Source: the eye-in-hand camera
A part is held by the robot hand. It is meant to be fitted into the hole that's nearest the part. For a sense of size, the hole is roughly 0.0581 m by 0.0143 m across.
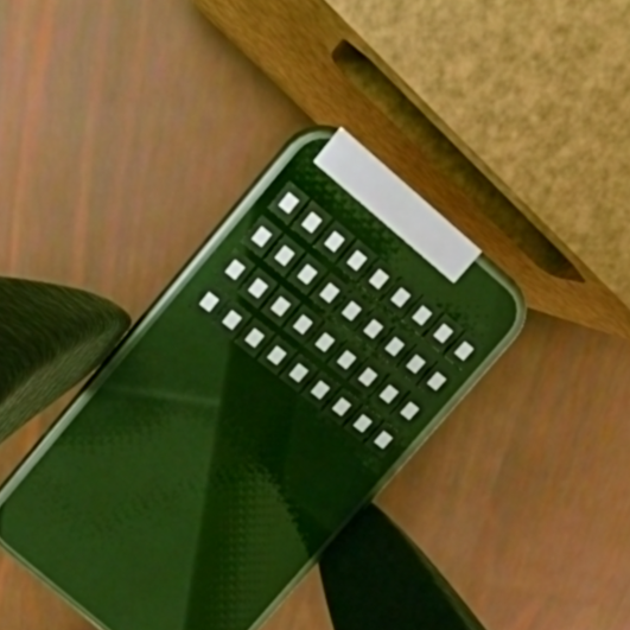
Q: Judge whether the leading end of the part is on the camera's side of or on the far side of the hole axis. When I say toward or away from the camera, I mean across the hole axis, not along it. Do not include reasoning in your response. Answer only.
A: Far side
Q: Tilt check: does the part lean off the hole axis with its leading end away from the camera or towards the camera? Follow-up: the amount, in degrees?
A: 3 degrees away
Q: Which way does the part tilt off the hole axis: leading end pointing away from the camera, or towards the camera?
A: Away
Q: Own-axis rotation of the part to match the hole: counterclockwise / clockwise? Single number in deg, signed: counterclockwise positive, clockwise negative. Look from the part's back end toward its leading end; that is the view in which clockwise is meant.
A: -1
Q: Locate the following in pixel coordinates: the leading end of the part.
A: (424, 206)
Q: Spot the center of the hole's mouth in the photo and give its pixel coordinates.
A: (457, 168)
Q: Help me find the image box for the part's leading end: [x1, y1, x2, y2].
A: [323, 118, 524, 287]
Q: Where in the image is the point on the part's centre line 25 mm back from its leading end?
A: (336, 315)
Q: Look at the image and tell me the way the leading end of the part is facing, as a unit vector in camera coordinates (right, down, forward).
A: [0.61, -0.78, -0.16]
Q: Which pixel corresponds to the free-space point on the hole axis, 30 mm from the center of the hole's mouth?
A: (335, 299)
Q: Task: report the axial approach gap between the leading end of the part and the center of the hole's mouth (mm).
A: 7.0
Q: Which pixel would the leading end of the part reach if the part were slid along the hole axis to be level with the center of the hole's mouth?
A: (453, 176)
